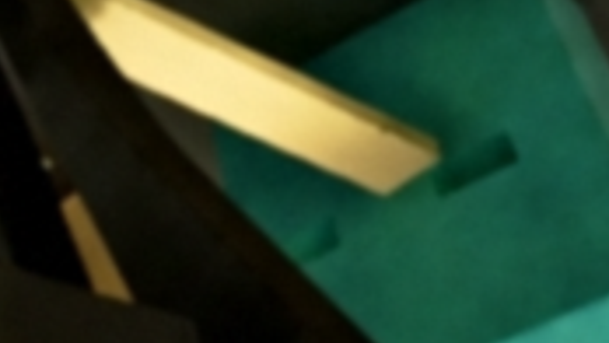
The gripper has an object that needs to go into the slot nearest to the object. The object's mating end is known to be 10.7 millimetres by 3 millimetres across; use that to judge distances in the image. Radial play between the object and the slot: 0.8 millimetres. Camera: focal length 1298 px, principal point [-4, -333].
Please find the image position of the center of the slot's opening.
[472, 164]
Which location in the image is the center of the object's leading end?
[411, 168]
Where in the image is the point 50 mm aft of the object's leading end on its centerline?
[112, 25]
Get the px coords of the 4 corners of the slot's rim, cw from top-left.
[428, 168], [507, 129], [519, 160], [438, 199]
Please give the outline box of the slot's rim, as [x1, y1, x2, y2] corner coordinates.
[428, 129, 519, 199]
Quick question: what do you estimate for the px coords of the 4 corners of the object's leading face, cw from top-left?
[384, 178], [435, 139], [440, 158], [388, 197]
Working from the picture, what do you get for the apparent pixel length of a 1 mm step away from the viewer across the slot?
6.7
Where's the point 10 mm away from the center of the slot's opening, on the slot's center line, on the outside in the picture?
[433, 132]
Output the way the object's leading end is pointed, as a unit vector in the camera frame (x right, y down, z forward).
[0.85, 0.46, 0.24]
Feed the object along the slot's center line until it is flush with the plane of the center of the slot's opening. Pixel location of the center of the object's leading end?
[415, 171]
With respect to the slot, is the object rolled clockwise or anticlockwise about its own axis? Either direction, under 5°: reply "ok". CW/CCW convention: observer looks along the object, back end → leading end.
ok
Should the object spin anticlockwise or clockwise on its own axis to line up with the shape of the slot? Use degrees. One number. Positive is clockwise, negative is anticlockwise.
-2
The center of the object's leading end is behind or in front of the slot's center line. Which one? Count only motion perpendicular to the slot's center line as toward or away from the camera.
behind
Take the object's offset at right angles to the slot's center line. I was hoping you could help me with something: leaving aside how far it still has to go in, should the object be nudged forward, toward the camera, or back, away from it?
forward
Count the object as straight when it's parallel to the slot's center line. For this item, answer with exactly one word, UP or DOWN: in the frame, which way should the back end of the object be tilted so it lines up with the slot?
UP
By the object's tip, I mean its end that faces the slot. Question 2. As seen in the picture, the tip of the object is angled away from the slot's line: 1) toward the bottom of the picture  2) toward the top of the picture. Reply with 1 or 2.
2
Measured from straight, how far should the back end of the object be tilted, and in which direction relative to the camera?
13°, toward the camera
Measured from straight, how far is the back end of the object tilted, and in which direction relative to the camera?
13°, away from the camera
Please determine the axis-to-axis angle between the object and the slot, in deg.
16°
